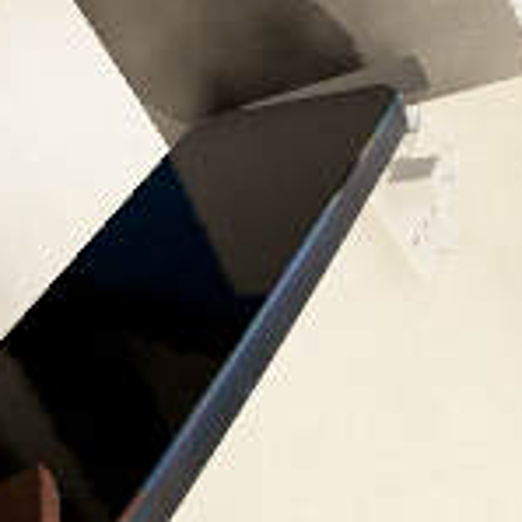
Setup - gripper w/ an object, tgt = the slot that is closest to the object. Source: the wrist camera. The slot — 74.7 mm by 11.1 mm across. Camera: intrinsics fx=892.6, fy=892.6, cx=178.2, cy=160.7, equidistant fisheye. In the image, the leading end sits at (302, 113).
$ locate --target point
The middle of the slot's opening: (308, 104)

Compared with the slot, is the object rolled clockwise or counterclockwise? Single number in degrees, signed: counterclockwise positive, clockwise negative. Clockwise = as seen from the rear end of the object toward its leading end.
-3.2
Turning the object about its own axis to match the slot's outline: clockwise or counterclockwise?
Counterclockwise
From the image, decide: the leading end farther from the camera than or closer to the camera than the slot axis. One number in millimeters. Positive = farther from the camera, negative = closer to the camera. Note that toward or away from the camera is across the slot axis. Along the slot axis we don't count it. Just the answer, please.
2.0
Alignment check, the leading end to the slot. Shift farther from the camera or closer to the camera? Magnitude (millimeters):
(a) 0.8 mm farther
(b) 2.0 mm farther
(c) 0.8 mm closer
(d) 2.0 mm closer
d
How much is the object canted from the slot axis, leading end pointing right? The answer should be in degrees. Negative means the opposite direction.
4.4
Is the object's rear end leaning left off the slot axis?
Yes
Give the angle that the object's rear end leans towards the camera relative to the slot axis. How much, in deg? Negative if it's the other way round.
-2.9
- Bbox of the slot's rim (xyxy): [200, 53, 431, 147]
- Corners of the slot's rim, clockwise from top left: (200, 119), (415, 53), (431, 87), (217, 147)
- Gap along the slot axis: 2.6 mm
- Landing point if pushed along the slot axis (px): (304, 108)
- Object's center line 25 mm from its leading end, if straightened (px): (272, 163)
